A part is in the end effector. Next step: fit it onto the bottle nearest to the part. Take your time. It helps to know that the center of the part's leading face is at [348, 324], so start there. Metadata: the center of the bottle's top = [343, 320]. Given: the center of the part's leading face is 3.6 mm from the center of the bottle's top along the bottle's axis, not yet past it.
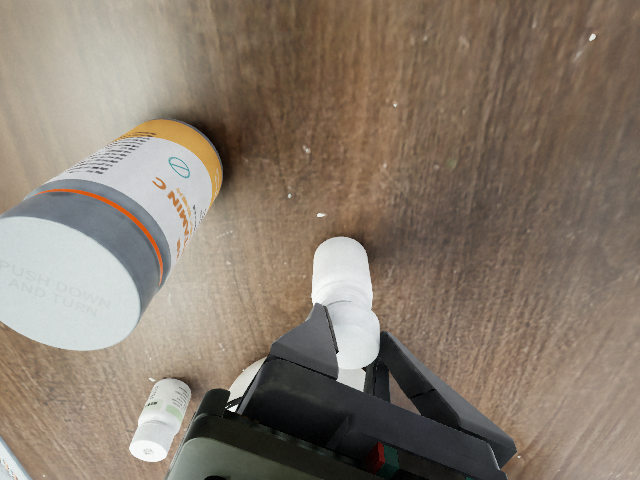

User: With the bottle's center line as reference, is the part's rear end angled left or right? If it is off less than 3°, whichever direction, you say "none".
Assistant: left
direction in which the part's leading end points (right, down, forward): [0.12, -0.52, 0.85]
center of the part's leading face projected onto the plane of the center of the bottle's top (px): [348, 319]
